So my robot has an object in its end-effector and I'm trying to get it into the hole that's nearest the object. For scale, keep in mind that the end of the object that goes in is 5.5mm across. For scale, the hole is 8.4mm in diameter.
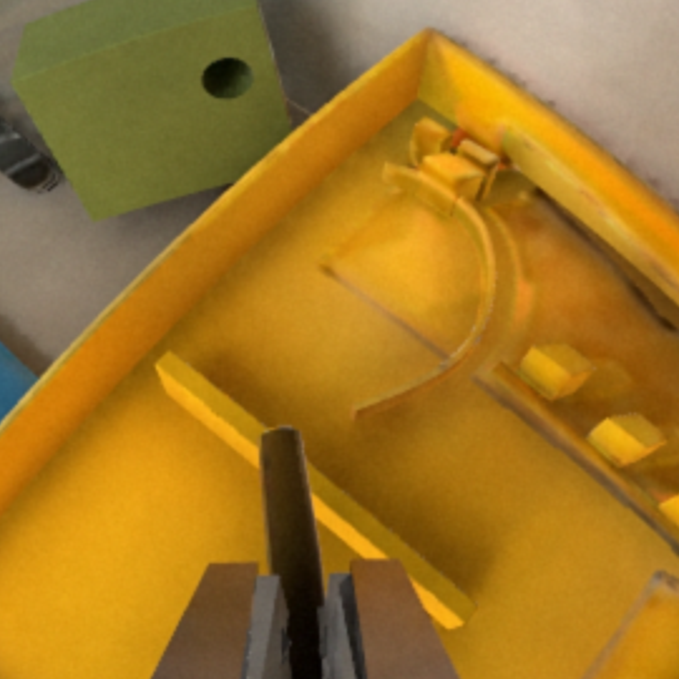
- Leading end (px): (278, 433)
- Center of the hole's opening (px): (227, 78)
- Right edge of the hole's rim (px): (253, 75)
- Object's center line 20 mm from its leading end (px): (302, 623)
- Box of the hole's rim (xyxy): [201, 57, 253, 99]
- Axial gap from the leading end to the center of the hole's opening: 71 mm
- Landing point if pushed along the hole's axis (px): (227, 69)

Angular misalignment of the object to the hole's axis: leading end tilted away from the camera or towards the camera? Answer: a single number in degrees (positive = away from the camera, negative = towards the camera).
-11

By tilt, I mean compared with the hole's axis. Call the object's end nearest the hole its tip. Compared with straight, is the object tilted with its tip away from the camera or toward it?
It's tilted with its tip toward the camera.

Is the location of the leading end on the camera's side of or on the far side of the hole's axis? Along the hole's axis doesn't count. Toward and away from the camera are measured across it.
Camera's side

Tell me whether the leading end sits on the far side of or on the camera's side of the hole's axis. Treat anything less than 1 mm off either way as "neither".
Camera's side

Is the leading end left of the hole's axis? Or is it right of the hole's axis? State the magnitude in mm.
0 mm
